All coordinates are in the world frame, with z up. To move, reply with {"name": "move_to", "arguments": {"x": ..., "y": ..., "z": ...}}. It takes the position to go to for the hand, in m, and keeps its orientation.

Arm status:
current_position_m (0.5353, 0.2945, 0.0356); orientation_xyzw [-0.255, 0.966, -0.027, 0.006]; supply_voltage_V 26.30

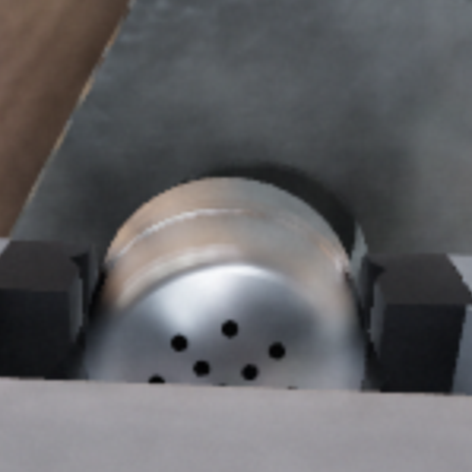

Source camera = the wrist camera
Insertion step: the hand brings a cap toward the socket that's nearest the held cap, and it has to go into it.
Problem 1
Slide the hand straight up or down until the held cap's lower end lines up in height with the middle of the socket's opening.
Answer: {"name": "move_to", "arguments": {"x": 0.5353, "y": 0.2945, "z": 0.0215}}
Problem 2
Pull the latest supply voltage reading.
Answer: 26.30 V
